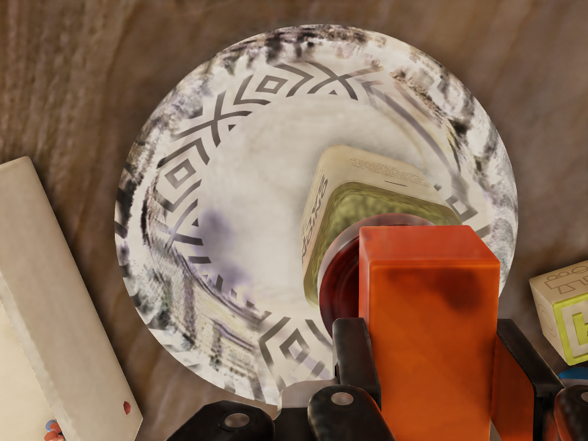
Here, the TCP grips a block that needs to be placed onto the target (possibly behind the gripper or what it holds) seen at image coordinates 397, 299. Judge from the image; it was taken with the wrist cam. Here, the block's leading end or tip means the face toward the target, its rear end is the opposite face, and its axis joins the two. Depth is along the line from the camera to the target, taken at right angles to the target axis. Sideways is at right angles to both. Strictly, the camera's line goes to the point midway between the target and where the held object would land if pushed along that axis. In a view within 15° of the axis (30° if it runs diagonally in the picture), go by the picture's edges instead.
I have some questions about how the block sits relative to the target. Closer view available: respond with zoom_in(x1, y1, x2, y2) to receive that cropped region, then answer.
zoom_in(230, 101, 570, 441)
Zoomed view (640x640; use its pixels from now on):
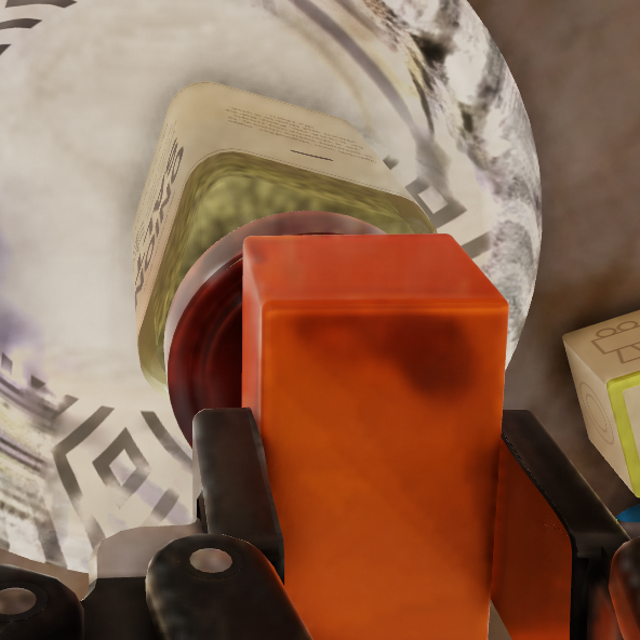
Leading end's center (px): (341, 434)
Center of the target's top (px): (314, 374)
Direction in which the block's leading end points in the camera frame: [0.01, -0.27, 0.96]
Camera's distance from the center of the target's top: 19.7 cm
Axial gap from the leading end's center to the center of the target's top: 9.4 mm
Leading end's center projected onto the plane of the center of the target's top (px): (331, 407)
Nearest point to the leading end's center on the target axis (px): (323, 399)
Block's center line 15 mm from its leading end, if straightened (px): (359, 482)
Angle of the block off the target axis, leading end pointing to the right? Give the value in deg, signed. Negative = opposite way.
0
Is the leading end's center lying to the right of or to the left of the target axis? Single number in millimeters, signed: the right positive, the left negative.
0.6
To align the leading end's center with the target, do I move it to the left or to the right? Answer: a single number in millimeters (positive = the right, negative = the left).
-0.6
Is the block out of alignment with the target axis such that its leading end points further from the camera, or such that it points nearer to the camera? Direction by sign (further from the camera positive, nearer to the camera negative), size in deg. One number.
0
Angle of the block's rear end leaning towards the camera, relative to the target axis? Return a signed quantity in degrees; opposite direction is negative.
0
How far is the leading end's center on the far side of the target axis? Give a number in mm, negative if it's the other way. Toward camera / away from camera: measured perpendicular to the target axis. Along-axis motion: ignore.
5.9
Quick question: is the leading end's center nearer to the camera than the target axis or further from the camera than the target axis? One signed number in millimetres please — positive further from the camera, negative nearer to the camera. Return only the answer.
5.9
